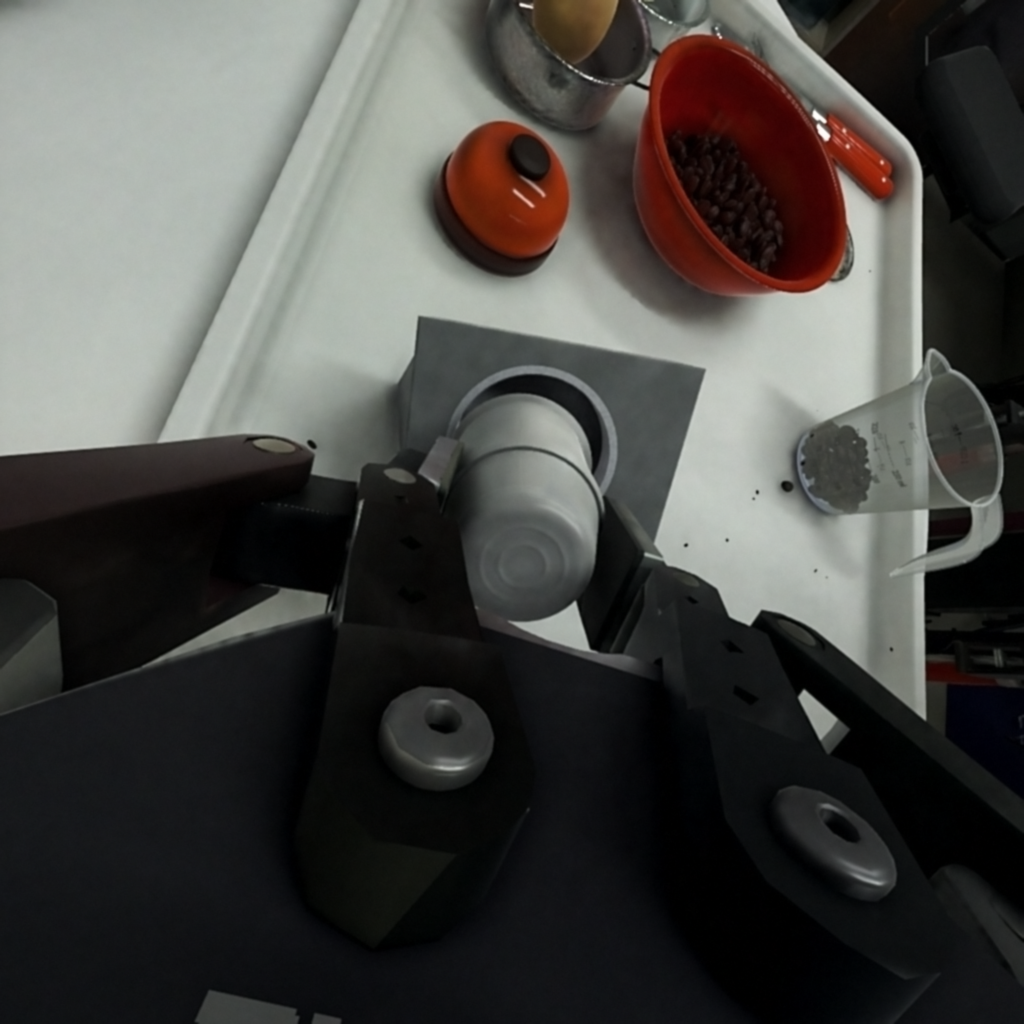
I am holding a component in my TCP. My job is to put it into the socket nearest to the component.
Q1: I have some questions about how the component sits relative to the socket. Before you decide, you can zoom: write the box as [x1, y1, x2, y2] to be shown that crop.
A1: [410, 290, 700, 580]
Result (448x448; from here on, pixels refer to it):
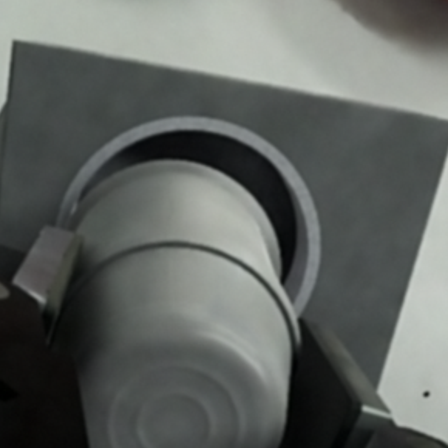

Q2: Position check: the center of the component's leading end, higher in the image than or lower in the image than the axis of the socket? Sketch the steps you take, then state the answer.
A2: Leading end at (168, 271), socket at (186, 254)
Gap along the axis ≈ 0.9 mm
Pushed straight in, it lands at (168, 270)
Its miss has a component of 15.2 px down in the image
Scale that way ≈ 4.64 px/mm
Offset = 15.2 / 4.64 = 3.3 mm
Final answer: Lower

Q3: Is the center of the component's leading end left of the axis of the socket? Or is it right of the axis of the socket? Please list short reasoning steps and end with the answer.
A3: Leading end at (168, 271), socket at (186, 254)
Gap along the axis ≈ 0.9 mm
Pushed straight in, it lands at (168, 270)
Its miss has a component of 18.6 px left
Scale that way ≈ 4.77 px/mm
Offset = 18.6 / 4.77 = 3.9 mm
Final answer: Left
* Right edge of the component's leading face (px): (278, 271)
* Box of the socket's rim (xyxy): [65, 129, 307, 367]
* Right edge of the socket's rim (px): (308, 254)
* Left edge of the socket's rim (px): (65, 254)
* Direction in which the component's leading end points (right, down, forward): [0.00, -0.36, 0.93]
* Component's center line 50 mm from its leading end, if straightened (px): (173, 360)
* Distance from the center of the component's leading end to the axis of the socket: 5.1 mm
